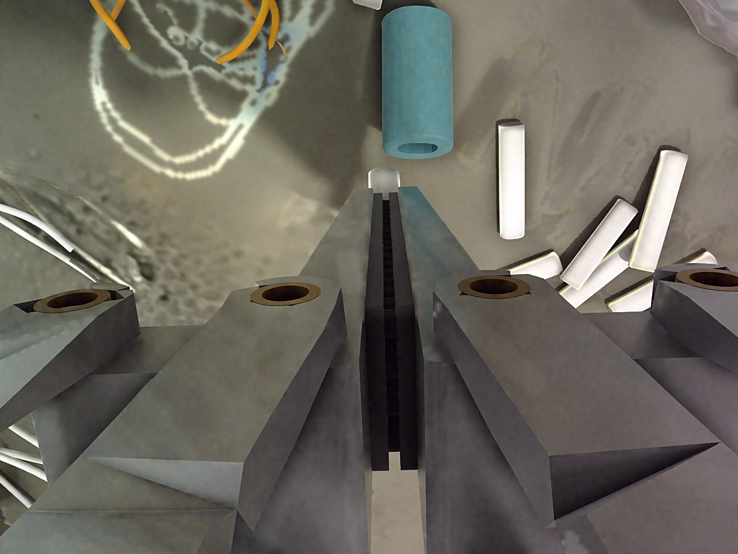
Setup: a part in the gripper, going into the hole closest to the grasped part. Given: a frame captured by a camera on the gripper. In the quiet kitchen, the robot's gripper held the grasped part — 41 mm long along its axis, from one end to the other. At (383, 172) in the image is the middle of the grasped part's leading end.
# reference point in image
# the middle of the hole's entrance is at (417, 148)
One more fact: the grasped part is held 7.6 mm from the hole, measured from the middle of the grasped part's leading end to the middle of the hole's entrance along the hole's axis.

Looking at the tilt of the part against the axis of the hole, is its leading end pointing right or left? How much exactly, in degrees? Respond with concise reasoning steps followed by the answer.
Leading end at (383, 172)
10 mm back along its center line: (385, 208)
If it were straight, that would be at (383, 211)
The difference has a component of 1.7 px right
At about 4.03 px/mm, that's 1.7 / 4.03 = 0.4 mm
Its back end leans asin(0.4 / 10) = 2° that way, so its leading end points left
Answer: Left, 2 degrees

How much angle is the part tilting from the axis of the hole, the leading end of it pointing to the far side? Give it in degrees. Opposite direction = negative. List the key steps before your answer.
If it were straight, the part would be seen about 74° from end-on
It's seen about 60° from end-on
Its back end leans 74 - 60 = 14° to the near side, so its leading end points to the far side
Answer: 14

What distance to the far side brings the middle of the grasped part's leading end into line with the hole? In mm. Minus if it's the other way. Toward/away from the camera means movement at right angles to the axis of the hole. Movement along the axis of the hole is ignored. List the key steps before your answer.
Leading end at (383, 172), hole at (417, 148)
Gap along the axis ≈ 7.6 mm
Pushed straight in, it lands at (383, 143)
Its miss has a component of 5.7 px to the near side
Scale that way ≈ 1.27 px/mm
Offset = 5.7 / 1.27 = 4.5 mm
Answer: 4.5

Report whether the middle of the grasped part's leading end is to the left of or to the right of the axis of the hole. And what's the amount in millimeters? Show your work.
Leading end at (383, 172), hole at (417, 148)
Gap along the axis ≈ 7.6 mm
Pushed straight in, it lands at (383, 143)
Its miss has a component of 33.9 px left
Scale that way ≈ 3.9 px/mm
Offset = 33.9 / 3.9 = 8.7 mm
Answer: Left, 8.7 mm
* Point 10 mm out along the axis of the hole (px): (418, 186)
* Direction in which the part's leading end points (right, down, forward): [-0.03, -0.94, 0.35]
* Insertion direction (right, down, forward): [0.00, -0.99, 0.11]
